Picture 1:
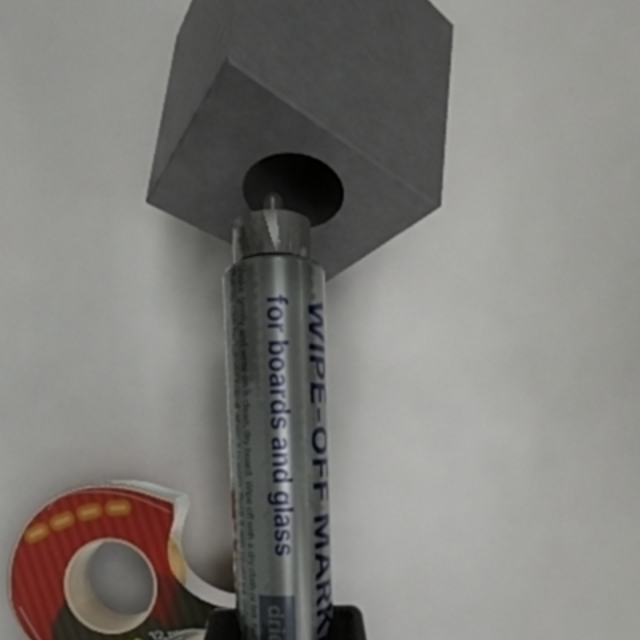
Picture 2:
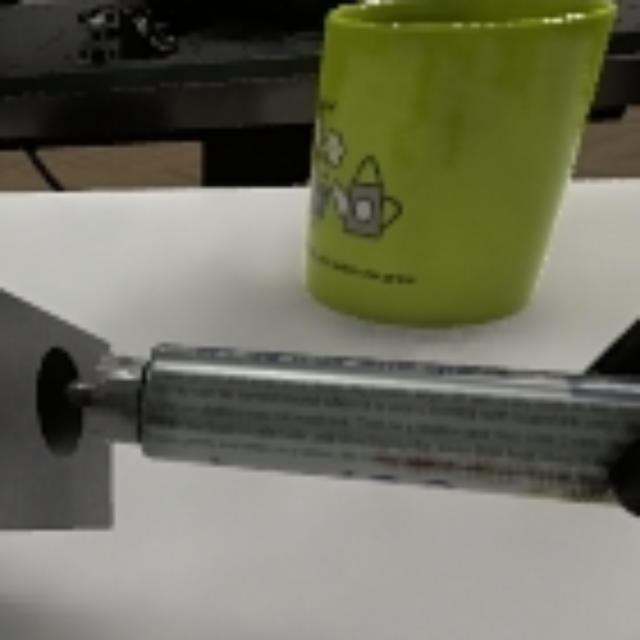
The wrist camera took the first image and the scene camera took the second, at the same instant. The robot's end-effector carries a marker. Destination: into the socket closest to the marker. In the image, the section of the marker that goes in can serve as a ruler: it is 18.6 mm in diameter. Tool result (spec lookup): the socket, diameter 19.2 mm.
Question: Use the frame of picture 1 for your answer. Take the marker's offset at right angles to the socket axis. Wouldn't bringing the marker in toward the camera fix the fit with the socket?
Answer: No
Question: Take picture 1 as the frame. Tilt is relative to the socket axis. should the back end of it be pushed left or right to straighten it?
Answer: left
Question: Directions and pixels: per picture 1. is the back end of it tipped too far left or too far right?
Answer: right
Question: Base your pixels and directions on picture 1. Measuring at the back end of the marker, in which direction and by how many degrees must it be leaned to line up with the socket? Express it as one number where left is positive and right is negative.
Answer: +9.7°
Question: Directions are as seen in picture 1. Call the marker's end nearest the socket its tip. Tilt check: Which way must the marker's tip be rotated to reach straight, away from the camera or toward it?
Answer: The tip must be rotated 13.3° away from the camera.
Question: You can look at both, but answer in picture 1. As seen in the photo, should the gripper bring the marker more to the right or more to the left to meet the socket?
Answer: It should bring it more to the right.
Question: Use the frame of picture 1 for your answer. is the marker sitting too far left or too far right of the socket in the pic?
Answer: too far left
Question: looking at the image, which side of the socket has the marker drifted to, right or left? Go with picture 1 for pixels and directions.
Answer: left
